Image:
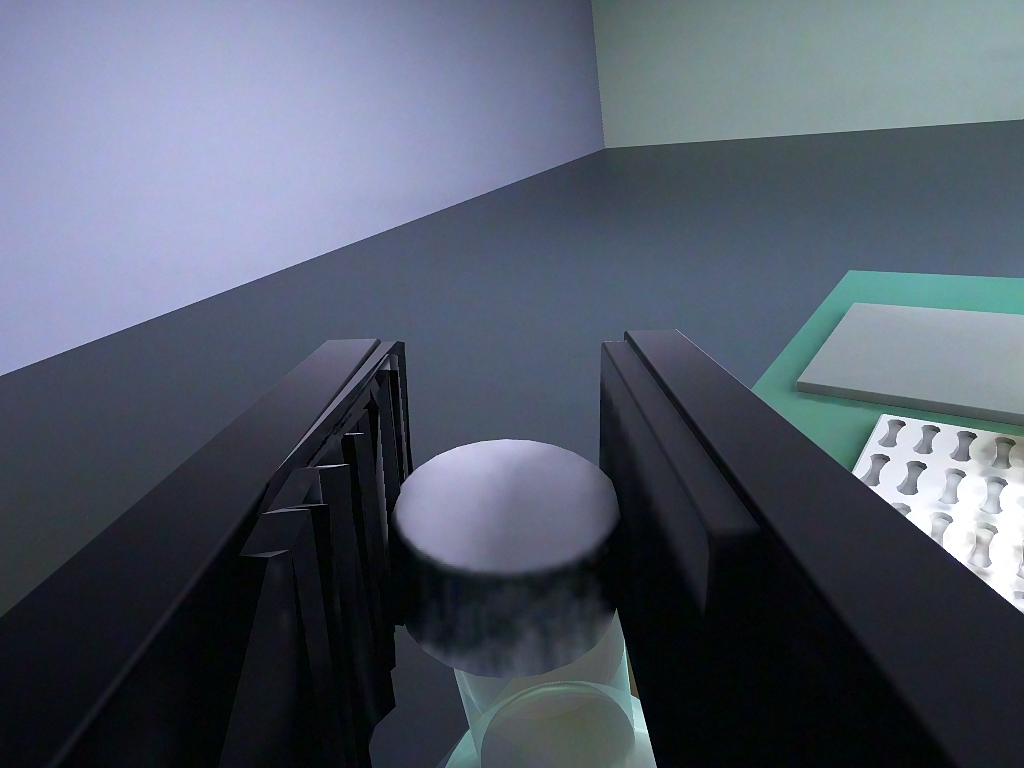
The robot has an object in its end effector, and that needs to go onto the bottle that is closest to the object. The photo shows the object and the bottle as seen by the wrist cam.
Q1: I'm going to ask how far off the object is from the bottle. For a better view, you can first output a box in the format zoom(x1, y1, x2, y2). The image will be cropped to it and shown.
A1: zoom(290, 358, 700, 768)
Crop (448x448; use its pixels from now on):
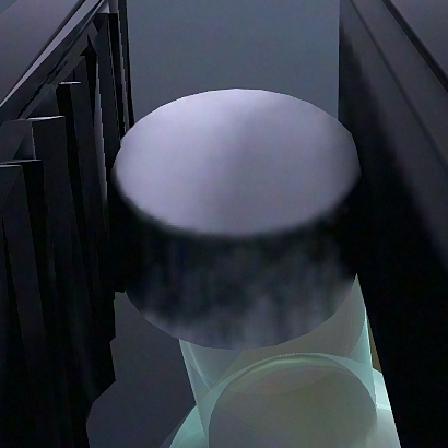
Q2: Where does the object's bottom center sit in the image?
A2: (238, 257)
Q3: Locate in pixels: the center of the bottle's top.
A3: (270, 310)
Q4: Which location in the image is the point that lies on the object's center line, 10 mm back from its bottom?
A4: (237, 182)
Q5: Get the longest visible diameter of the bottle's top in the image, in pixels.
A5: 190
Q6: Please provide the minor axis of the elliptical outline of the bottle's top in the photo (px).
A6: 149
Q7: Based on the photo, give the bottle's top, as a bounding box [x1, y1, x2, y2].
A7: [177, 243, 365, 395]
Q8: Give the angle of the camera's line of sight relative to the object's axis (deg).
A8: 46
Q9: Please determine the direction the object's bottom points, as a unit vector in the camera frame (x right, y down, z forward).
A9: [0.01, 0.90, 0.44]
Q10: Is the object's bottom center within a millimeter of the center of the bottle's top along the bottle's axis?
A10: no
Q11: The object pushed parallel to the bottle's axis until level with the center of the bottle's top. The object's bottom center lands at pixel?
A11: (254, 333)
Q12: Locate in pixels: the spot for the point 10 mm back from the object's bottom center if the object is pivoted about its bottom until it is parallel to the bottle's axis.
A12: (223, 182)
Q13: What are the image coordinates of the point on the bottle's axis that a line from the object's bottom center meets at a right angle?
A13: (255, 236)
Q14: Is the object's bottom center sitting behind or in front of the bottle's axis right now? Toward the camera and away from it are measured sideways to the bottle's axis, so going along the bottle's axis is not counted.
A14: in front
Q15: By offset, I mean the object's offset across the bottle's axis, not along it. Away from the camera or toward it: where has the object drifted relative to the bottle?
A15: Toward it
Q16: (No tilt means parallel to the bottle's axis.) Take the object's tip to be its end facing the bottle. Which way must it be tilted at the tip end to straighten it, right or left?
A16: right
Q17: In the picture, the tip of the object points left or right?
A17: left
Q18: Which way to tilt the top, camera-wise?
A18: Away from the camera.
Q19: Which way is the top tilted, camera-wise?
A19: Toward the camera.
